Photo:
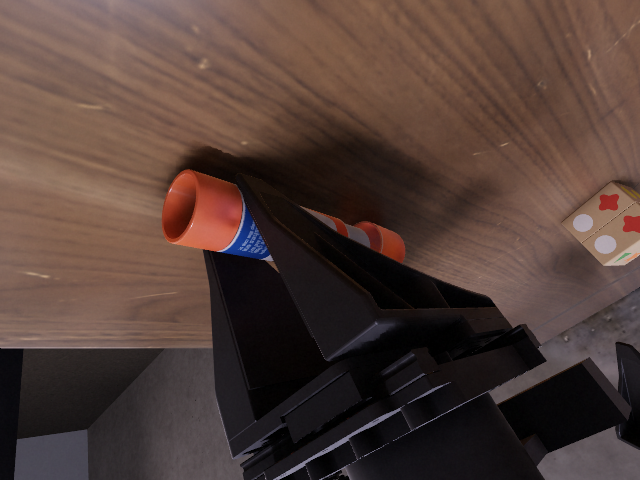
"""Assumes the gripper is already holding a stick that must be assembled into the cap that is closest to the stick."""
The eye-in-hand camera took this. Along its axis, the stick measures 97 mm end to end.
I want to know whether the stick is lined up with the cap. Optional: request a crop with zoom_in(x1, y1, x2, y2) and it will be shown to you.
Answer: zoom_in(170, 150, 420, 400)
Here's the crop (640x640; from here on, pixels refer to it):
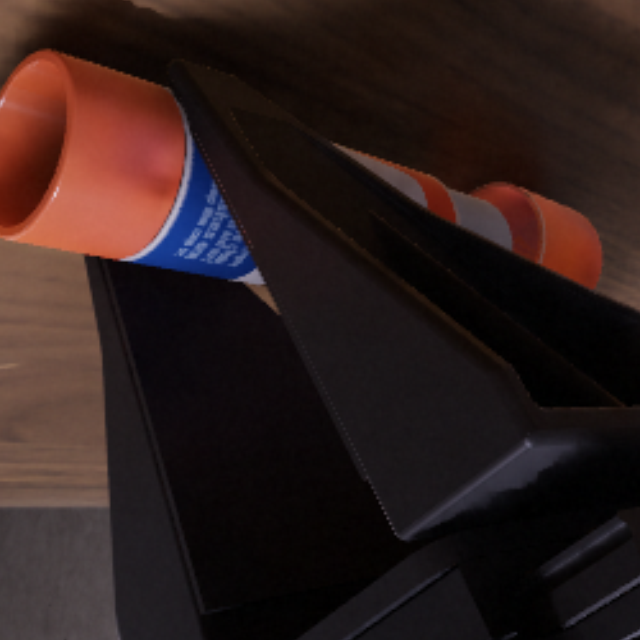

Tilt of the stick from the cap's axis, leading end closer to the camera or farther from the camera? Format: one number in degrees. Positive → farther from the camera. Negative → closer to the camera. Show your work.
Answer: If it were straight, the stick would be seen about 40° from end-on
It's seen about 40° from end-on
Its back end leans 40 - 40 = 0°
Answer: 0

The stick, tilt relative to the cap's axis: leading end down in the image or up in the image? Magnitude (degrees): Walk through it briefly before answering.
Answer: Leading end at (465, 255)
50 mm back along its center line: (282, 209)
If it were straight, that would be at (284, 202)
The difference has a component of 7.1 px down in the image
At about 5.88 px/mm, that's 7.1 / 5.88 = 1.2 mm
Its back end leans asin(1.2 / 50) = 1° that way, so its leading end points up in the image
Answer: 1° up

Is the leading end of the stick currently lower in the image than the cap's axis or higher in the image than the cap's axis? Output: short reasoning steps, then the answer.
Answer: Leading end at (465, 255), cap at (489, 243)
Gap along the axis ≈ 9.9 mm
Pushed straight in, it lands at (494, 264)
Its miss has a component of 18.2 px down in the image
Scale that way ≈ 4.66 px/mm
Offset = 18.2 / 4.66 = 3.9 mm
Answer: Lower

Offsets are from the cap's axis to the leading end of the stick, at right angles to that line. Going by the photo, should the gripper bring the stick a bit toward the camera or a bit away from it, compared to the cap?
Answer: A bit away from the camera, 2.8 mm.

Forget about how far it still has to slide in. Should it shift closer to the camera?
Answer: No
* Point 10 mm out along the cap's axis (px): (460, 234)
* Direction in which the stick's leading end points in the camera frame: [0.68, 0.18, 0.71]
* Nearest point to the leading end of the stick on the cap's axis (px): (461, 234)
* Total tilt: 1°
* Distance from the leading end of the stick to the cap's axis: 4.8 mm
